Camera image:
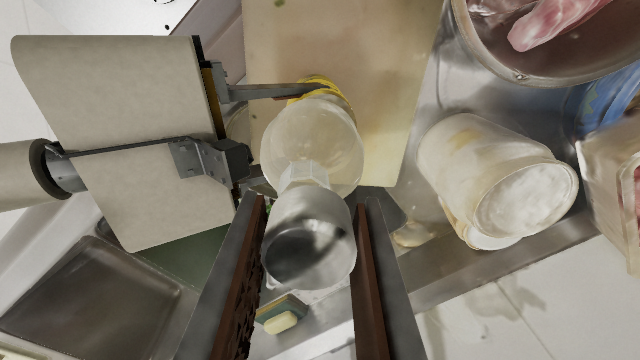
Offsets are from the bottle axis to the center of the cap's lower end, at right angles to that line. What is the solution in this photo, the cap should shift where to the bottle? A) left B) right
A
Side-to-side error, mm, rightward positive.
2.5 mm
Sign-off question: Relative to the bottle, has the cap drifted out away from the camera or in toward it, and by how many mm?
In toward the camera, 3.4 mm
